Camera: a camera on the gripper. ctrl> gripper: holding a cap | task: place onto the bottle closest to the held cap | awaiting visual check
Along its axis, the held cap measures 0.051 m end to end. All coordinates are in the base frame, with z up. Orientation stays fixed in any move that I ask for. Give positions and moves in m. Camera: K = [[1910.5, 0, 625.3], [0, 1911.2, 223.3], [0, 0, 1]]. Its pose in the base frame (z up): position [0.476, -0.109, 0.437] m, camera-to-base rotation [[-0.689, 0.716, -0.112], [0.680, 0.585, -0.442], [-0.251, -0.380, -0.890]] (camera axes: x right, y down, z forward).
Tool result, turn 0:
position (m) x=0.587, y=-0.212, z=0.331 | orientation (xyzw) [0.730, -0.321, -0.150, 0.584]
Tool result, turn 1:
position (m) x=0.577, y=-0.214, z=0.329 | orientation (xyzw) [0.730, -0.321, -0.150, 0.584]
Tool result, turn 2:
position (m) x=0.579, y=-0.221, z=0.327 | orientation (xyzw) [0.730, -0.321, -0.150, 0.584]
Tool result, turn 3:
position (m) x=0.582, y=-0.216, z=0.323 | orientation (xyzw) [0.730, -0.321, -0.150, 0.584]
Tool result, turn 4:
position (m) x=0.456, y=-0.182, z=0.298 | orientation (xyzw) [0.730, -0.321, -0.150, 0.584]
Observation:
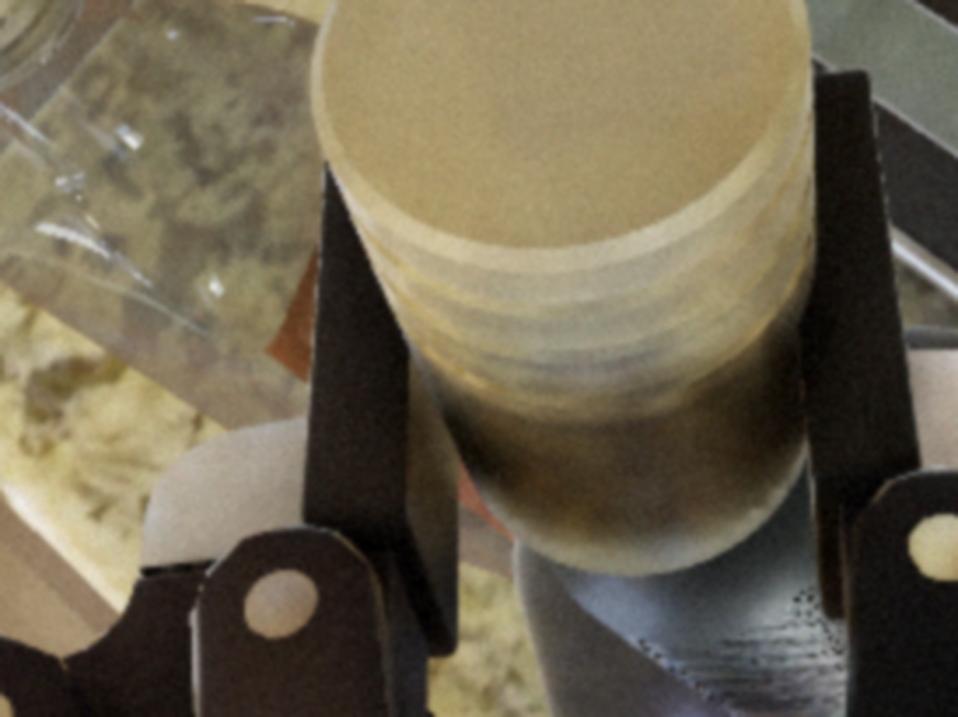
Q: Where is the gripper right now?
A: x=0.456, y=-0.182, z=0.298
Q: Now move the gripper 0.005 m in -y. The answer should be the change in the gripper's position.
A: x=0.000, y=-0.005, z=0.000
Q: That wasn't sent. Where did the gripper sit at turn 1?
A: x=0.577, y=-0.214, z=0.329
